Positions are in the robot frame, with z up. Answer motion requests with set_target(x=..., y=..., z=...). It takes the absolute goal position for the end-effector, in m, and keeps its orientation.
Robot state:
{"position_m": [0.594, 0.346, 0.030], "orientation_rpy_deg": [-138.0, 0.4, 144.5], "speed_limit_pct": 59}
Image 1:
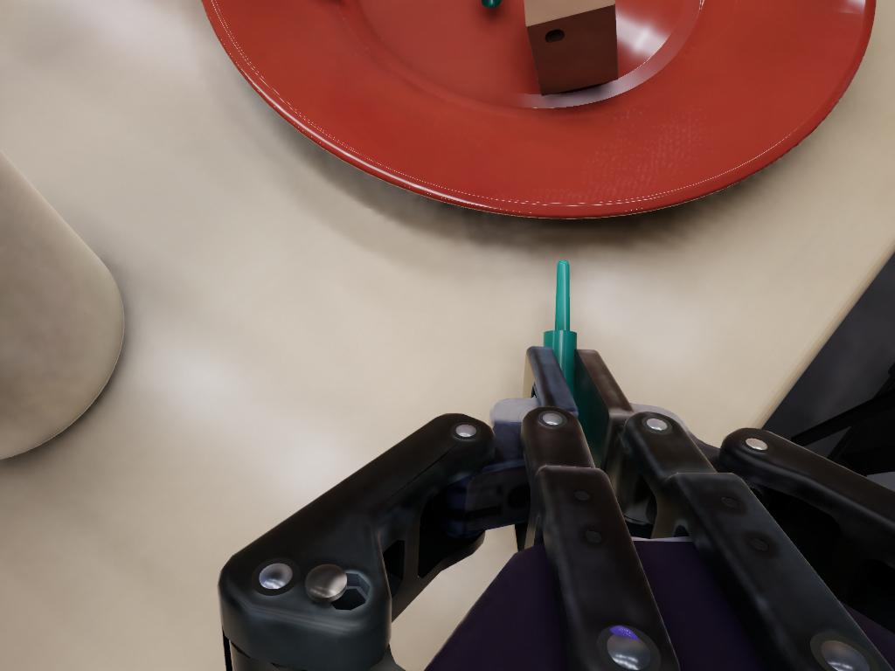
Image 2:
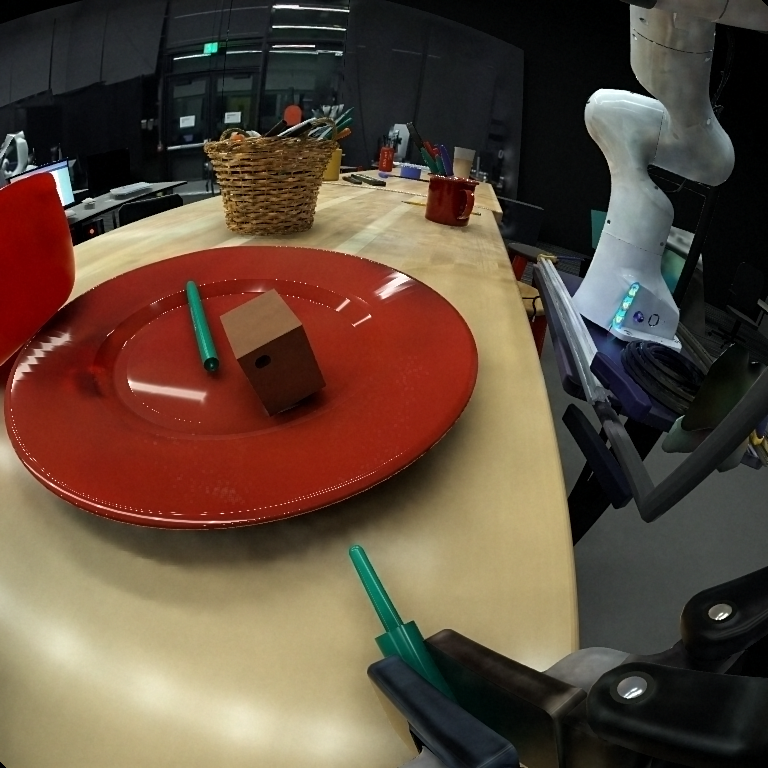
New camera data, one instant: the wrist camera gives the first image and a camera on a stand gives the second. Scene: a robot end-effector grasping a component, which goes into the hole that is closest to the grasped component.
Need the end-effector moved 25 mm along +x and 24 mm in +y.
set_target(x=0.619, y=0.370, z=0.030)
